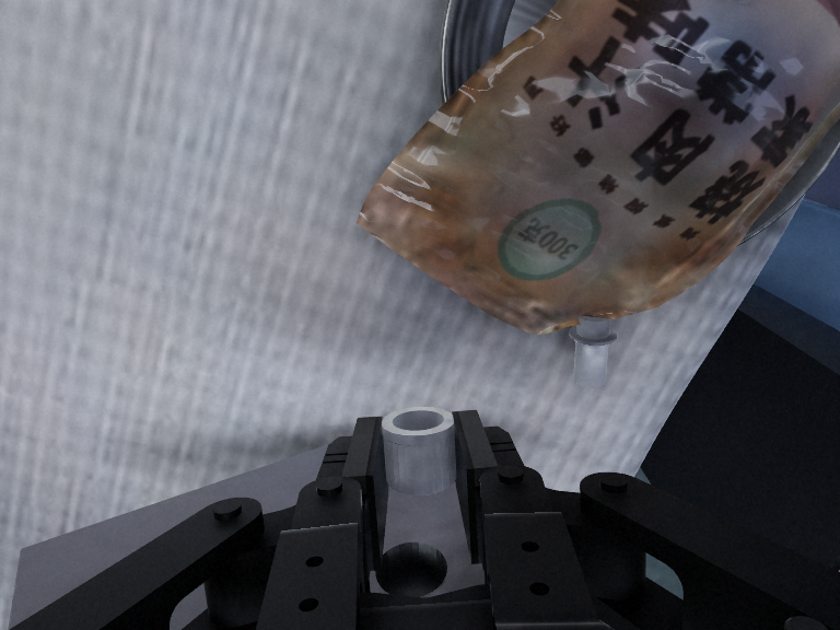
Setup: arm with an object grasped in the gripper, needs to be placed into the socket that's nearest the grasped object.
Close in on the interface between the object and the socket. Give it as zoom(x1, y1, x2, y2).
zoom(290, 360, 560, 630)
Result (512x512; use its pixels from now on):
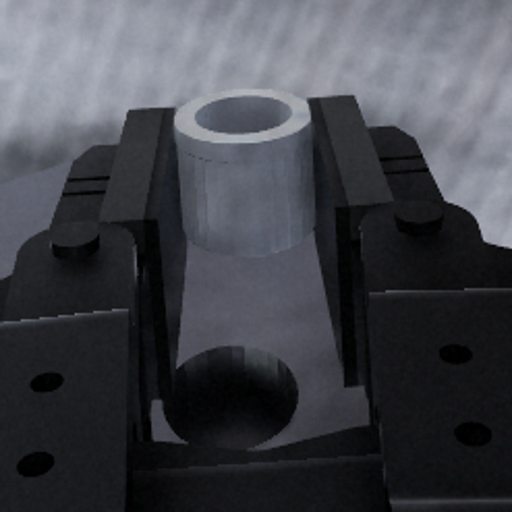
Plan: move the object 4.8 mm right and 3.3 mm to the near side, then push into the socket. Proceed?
No. That move goes the wrong way. Swing the object's back end 9° to the near side, pivoting on its leading end. Shift the object 4.8 mm left and 3.3 mm to the near side. Then slide it straight in.
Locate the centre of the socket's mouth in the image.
(230, 395)
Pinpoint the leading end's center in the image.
(249, 225)
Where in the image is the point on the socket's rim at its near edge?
(233, 451)
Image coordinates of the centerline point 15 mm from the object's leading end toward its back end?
(243, 124)
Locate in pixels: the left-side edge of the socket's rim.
(162, 402)
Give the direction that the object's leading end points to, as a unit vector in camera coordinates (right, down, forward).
[0.05, 0.98, 0.21]
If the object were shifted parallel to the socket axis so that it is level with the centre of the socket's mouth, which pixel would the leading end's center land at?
(261, 375)
